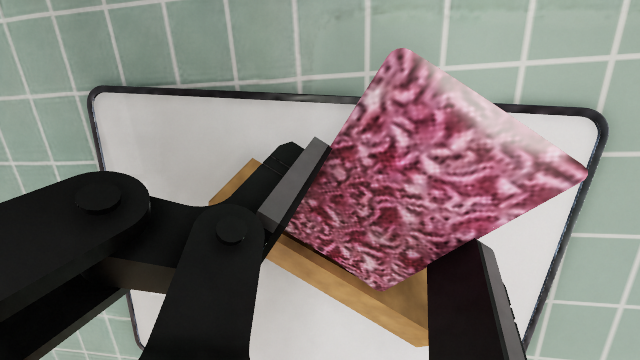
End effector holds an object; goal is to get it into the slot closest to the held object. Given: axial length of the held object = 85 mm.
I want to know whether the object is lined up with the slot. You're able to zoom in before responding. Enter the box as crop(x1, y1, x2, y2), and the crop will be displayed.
crop(170, 0, 530, 360)
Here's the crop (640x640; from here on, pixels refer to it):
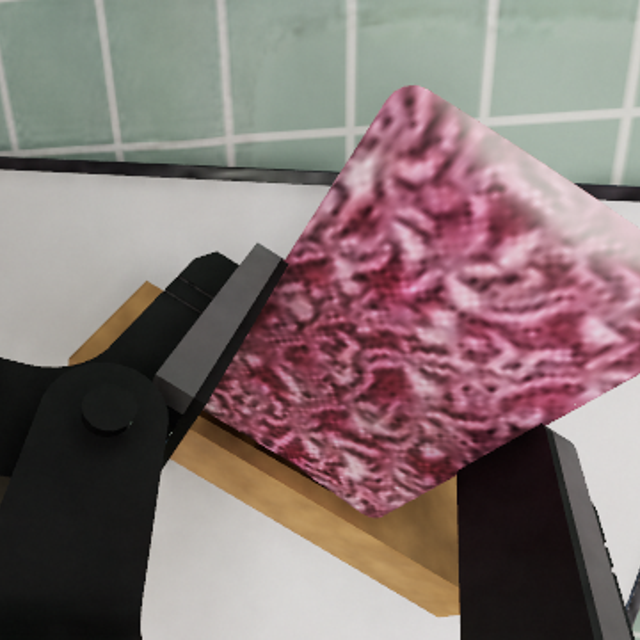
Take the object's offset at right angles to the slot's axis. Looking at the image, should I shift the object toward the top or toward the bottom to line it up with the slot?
Shift it toward the top of the image.
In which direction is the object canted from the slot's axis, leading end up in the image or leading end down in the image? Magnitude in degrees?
Down, 4°
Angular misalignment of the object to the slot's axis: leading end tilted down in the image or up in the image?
Down
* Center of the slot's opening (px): x=263, y=444
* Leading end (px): x=284, y=460
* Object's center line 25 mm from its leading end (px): x=335, y=415
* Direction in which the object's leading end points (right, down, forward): [-0.42, 0.62, 0.66]
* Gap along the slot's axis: 3 mm
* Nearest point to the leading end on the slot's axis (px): x=267, y=440
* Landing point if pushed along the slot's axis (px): x=280, y=464
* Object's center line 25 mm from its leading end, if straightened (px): x=327, y=420
